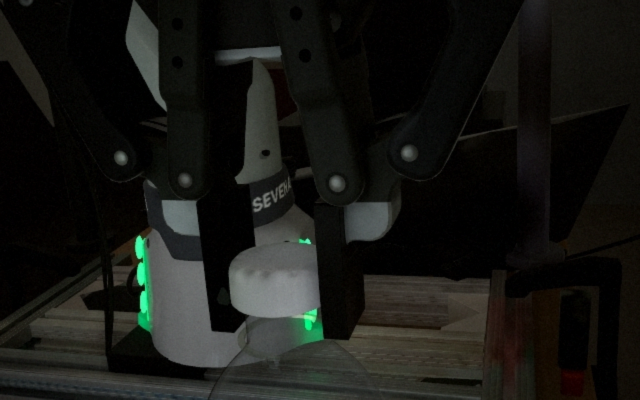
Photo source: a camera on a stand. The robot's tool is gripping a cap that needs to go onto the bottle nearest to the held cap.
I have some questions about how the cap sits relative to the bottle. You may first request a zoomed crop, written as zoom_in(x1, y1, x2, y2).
zoom_in(200, 230, 370, 400)
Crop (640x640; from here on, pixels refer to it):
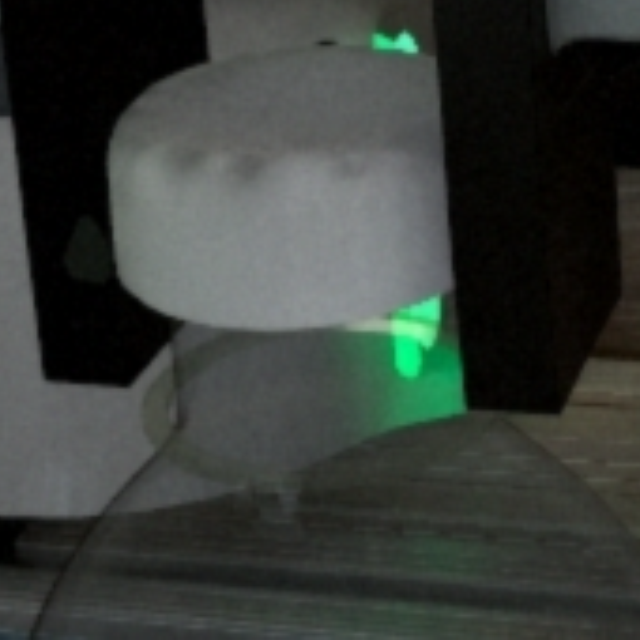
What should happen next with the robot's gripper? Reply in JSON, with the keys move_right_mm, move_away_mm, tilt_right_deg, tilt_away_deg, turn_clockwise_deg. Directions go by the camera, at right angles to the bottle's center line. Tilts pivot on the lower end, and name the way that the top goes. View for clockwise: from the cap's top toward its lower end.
{"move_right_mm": 0.2, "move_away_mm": 1.9, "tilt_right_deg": 0, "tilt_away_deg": -1, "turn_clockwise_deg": 0}
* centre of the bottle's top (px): (314, 267)
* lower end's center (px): (310, 248)
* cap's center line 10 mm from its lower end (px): (298, 121)
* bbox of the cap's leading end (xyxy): [116, 175, 502, 333]
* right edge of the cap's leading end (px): (501, 229)
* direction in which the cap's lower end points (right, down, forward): [0.07, 0.96, 0.26]
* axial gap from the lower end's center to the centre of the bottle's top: 0.002 m
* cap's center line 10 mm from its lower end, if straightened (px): (298, 121)
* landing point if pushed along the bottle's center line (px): (312, 278)
